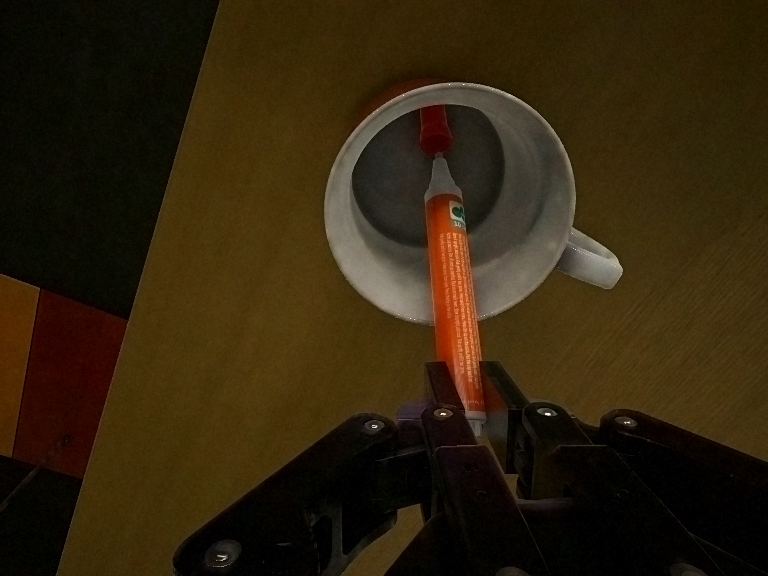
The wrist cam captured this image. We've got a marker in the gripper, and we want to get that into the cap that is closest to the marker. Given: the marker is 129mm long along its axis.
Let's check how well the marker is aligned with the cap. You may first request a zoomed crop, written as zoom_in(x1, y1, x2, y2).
zoom_in(390, 100, 490, 200)
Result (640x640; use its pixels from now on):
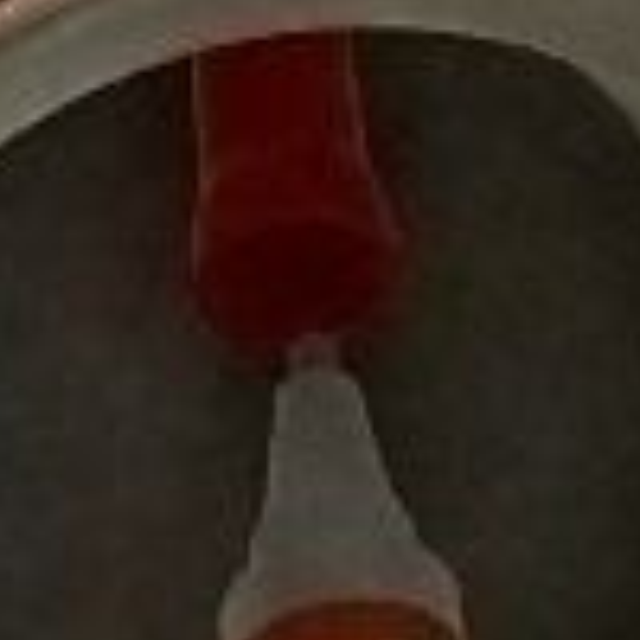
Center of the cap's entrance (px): (295, 282)
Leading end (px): (311, 344)
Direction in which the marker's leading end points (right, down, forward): [-0.02, -0.89, 0.46]
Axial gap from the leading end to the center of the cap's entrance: 4 mm
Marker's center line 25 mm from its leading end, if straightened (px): (342, 626)
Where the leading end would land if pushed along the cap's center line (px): (306, 297)
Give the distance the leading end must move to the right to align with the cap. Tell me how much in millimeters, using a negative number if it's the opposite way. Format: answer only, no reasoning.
-1
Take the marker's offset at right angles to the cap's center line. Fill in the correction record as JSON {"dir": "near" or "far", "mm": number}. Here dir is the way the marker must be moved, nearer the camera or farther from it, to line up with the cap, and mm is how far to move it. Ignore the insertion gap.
{"dir": "near", "mm": 2}
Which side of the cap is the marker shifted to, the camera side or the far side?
The far side, 2 mm.
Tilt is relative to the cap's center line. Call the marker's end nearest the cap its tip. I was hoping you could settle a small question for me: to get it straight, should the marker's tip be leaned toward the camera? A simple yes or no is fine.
Yes
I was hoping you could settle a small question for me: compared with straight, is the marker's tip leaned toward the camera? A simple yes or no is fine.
No
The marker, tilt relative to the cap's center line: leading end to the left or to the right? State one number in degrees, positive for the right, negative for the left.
0.3
